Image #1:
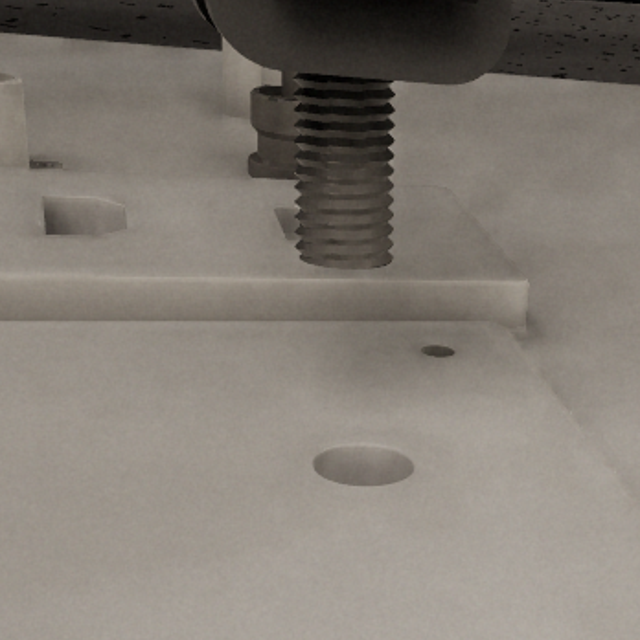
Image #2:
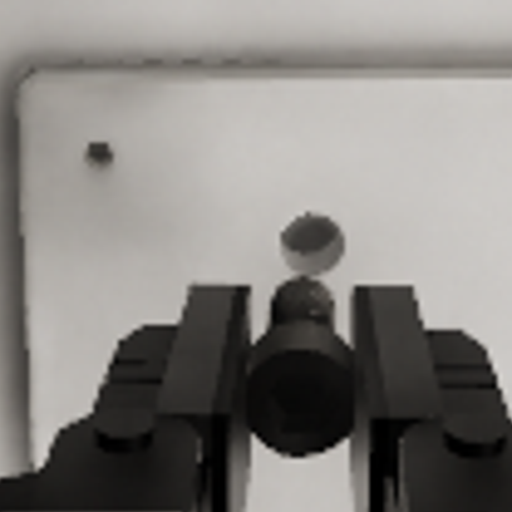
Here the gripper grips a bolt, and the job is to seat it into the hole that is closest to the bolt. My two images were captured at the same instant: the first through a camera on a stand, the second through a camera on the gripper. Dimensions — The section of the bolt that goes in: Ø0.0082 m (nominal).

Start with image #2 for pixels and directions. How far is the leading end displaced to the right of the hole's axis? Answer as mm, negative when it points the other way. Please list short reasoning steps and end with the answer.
Leading end at (302, 306), hole at (311, 245)
Gap along the axis ≈ 18.9 mm
Pushed straight in, it lands at (291, 257)
Its miss has a component of 22.9 px to the left
Scale that way ≈ 7.23 px/mm
Offset = 22.9 / 7.23 = 3.2 mm
Answer: -3.2
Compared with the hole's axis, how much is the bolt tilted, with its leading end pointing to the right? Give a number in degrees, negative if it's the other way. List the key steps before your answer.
Leading end at (302, 306)
20 mm back along its center line: (301, 372)
If it were straight, that would be at (316, 371)
The difference has a component of 15.4 px to the left
At about 8.94 px/mm, that's 15.4 / 8.94 = 1.7 mm
Its back end leans asin(1.7 / 20) = 5° that way, so its leading end points to the right
Answer: 5
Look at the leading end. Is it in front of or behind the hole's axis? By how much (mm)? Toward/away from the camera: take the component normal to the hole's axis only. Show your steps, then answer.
Image #2: leading end at (302, 306), hole at (311, 245)
Image #1: leading end at (344, 258), hole at (364, 463)
Let g be the gap along the axis, d the offset away from image #2's camera, and s the offset to the right in image #2
s ≈ -3.2 mm
In image #2 it looks 7.1 mm out along the axis: 0.33 g + 0.94 d + 0.02 s = 7.1
In image #1 it looks 18.1 mm out along the axis: 0.9 g - 0.17 d - 0.39 s = 18.1
Solving: g = 18.9 mm, d = 1.0 mm
Answer: behind, 1.0 mm
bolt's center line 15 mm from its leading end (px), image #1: (344, 83)
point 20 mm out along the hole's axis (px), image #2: (325, 296)
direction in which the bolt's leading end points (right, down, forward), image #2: [0.03, -0.25, 0.97]
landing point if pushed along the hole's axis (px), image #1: (340, 451)
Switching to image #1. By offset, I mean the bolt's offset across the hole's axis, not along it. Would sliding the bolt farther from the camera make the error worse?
Yes
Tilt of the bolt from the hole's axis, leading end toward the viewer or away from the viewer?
toward
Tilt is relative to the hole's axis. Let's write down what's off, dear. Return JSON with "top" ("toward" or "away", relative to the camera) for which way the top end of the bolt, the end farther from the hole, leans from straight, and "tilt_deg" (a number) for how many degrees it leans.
{"top": "away", "tilt_deg": 5}
